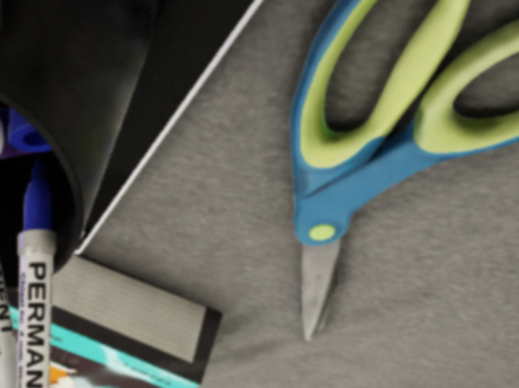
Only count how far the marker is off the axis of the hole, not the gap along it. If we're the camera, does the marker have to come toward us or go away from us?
away from us
